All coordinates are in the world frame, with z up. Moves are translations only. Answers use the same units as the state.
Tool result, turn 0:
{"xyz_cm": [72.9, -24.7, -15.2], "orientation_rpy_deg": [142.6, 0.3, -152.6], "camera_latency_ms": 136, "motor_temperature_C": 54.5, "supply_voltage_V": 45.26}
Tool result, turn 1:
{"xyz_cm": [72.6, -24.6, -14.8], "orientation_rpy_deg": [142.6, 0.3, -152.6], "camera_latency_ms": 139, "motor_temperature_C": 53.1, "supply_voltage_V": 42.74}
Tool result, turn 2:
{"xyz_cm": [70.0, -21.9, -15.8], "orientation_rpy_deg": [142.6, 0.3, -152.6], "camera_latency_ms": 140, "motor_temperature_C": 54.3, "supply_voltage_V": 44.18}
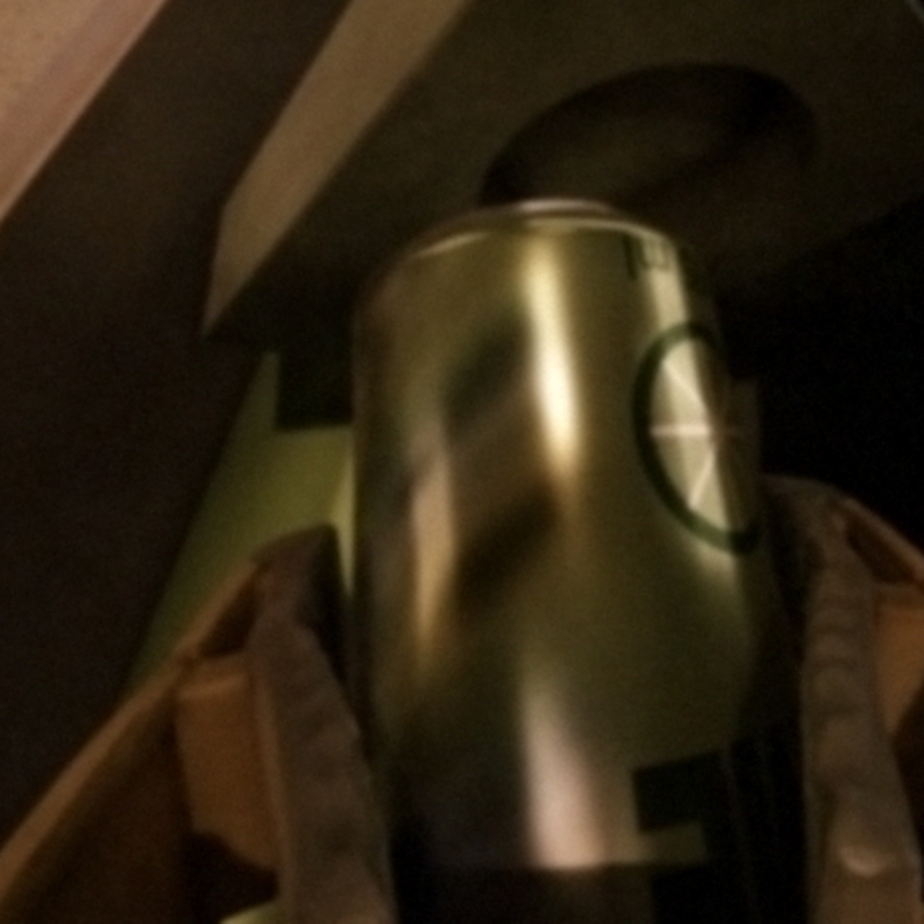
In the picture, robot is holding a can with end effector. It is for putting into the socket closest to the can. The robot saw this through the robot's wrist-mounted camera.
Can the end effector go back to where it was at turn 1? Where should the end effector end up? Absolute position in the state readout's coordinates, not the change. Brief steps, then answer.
Now at [70.0, -21.9, -15.8]
Move by [2.6, -2.7, 1.0]
x: 70.0 + 2.6 = 72.6
y: -21.9 - 2.7 = -24.6
z: -15.8 + 1.0 = -14.8
Answer: [72.6, -24.6, -14.8]

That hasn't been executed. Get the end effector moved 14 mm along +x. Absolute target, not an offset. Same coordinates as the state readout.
[71.4, -21.9, -15.8]
